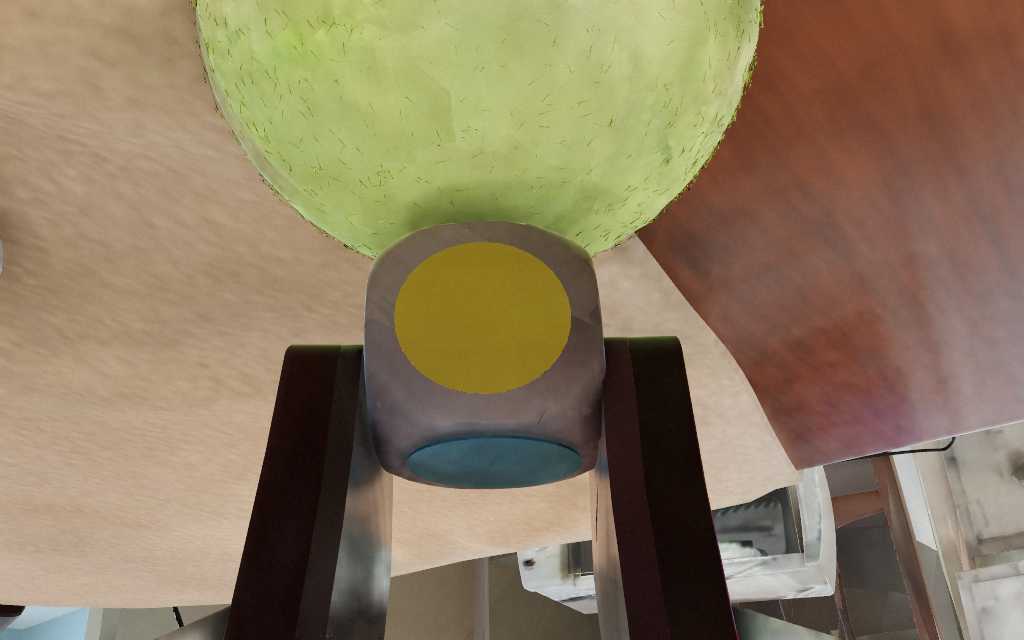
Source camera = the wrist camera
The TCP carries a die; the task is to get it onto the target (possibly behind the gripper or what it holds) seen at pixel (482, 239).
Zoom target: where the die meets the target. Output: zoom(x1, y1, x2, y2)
zoom(120, 80, 680, 640)
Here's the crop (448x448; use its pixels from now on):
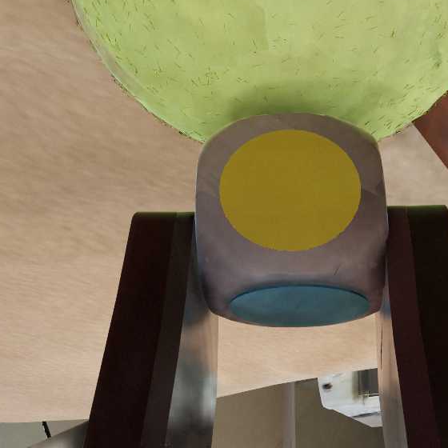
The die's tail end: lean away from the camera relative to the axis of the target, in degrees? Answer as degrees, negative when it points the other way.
1
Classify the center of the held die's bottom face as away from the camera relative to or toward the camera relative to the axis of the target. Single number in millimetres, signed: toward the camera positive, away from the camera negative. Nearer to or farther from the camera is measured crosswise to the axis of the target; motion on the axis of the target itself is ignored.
4
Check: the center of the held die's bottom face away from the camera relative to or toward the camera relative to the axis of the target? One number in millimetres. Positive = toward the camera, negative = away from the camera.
4
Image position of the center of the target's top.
x=289, y=127
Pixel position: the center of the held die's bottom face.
x=291, y=152
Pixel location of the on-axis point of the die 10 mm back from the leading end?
x=292, y=228
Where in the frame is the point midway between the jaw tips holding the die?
x=295, y=258
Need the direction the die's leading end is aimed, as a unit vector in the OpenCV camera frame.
[-0.03, -0.89, 0.45]
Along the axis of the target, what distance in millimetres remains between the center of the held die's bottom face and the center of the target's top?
6 mm
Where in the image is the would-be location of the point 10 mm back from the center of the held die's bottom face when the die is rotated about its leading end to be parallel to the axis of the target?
x=292, y=227
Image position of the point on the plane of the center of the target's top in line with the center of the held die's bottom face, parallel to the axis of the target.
x=290, y=111
